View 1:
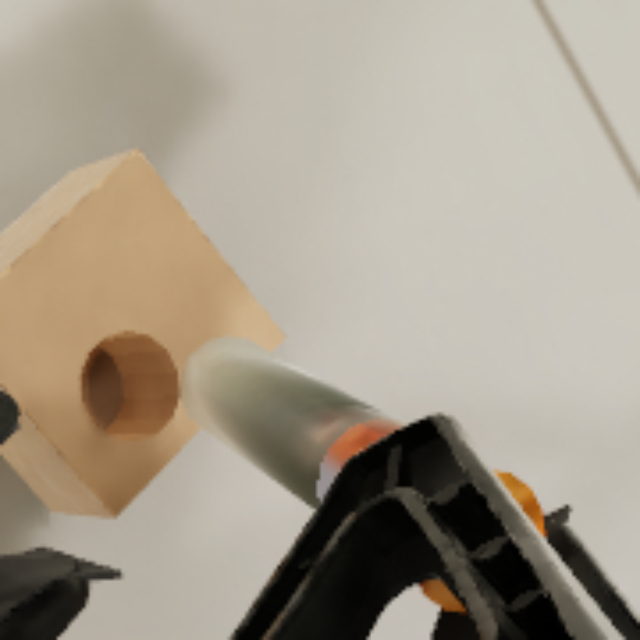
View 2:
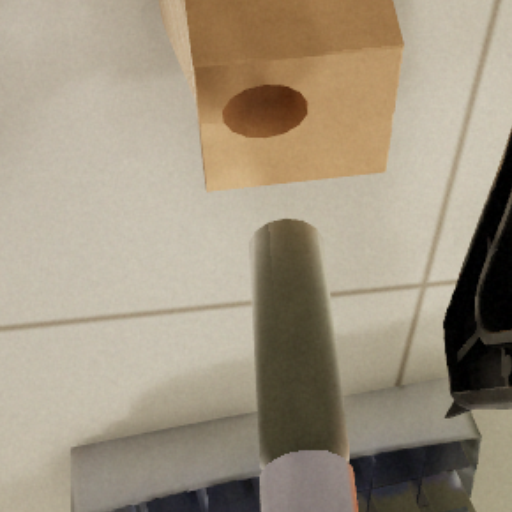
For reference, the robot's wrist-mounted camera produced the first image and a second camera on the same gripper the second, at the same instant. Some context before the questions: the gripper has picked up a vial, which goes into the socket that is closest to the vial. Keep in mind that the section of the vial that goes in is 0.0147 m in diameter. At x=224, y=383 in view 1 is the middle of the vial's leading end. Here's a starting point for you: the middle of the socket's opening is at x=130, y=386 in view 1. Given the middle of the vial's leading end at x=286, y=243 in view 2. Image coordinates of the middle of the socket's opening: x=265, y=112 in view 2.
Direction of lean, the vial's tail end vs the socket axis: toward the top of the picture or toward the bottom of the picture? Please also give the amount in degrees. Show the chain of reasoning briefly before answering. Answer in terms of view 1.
Leading end at x=224, y=383
30 mm back along its center line: x=300, y=431
If it were straight, that would be at x=334, y=375
The difference has a component of 53.2 px toward the bottom of the picture
At about 7.64 px/mm, that's 53.2 / 7.64 = 7.0 mm
Its tail end leans asin(7.0 / 30) = 13° that way, so its leading end points toward the top of the picture
Answer: down, 13 degrees

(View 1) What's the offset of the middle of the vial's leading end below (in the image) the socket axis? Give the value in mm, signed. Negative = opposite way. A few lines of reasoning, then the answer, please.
Leading end at x=224, y=383, socket at x=130, y=386
Gap along the axis ≈ 32.3 mm
Pushed straight in, it lands at x=129, y=389
Its miss has a component of 2.7 px toward the bottom of the picture
Scale that way ≈ 6.13 px/mm
Offset = 2.7 / 6.13 = 0.4 mm
Answer: +0.4

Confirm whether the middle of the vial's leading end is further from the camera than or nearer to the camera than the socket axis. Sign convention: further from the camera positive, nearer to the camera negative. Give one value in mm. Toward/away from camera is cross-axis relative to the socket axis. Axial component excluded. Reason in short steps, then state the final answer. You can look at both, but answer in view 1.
View 1: leading end at x=224, y=383, socket at x=130, y=386
View 2: leading end at x=286, y=243, socket at x=265, y=112
Let g be the gap along the axis, d the offset away from view 1's camera, and s the offset downward in view 1
s ≈ 0.4 mm
In view 1 it looks 13.7 mm out along the axis: 0.43 g + 0.9 d = 13.7
In view 2 it looks 25.5 mm out along the axis: 0.8 g + 0.44 d - 0.42 s = 25.5
Solving: g = 32.2 mm, d = -0.1 mm
Answer: -0.1

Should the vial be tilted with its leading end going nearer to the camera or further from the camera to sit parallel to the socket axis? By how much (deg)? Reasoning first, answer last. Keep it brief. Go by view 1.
Leading end at x=224, y=383
30 mm back along its center line: x=300, y=431
If it were straight, that would be at x=334, y=375
The difference has a component of 33.4 px nearer to the camera
At about 6.55 px/mm, that's 33.4 / 6.55 = 5.1 mm
Its tail end leans asin(5.1 / 30) = 10° that way, so its leading end points further from the camera
Answer: nearer, 10 degrees
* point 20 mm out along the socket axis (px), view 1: x=187, y=382
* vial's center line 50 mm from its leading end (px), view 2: x=304, y=456
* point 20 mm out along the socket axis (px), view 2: x=278, y=191
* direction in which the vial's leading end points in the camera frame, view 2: [-0.12, -0.67, 0.73]
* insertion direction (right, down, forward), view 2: [-0.18, -0.85, 0.50]
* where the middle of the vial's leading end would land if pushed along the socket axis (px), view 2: x=264, y=110
